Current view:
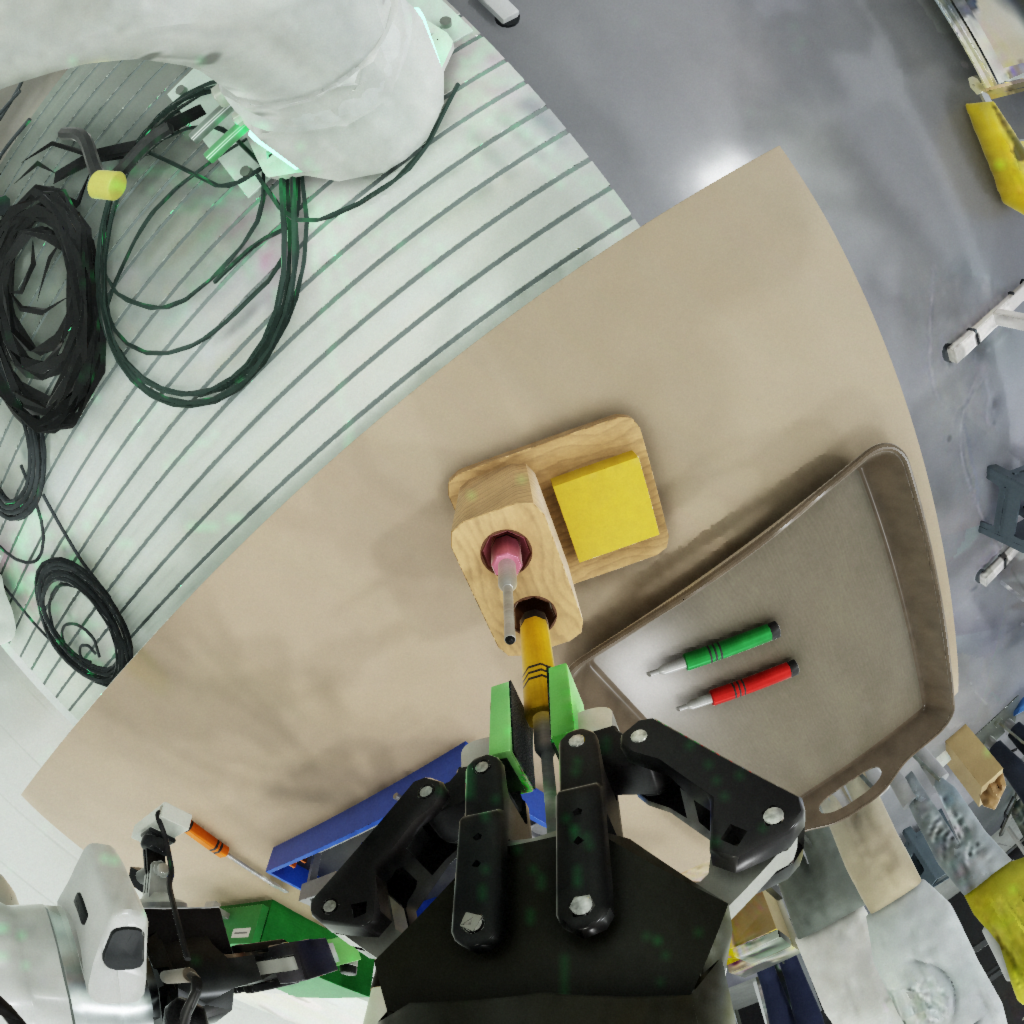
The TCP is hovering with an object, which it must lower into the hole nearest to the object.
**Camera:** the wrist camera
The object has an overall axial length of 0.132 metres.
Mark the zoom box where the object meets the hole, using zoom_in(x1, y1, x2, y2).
zoom_in(460, 570, 570, 680)
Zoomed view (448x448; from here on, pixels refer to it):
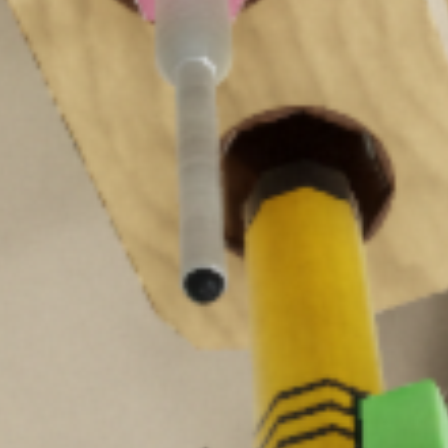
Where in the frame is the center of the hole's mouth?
(296, 189)
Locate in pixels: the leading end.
(300, 204)
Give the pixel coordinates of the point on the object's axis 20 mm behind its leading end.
(309, 291)
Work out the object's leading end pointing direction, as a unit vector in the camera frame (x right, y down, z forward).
[-0.01, -0.31, 0.95]
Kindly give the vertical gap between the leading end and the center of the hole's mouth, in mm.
2.7
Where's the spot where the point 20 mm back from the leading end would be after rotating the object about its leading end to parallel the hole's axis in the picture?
(312, 301)
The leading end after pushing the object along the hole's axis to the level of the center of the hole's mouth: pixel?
(299, 192)
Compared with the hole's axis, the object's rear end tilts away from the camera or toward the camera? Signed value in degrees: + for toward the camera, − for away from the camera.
4
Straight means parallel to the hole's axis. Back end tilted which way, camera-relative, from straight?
Toward the camera.
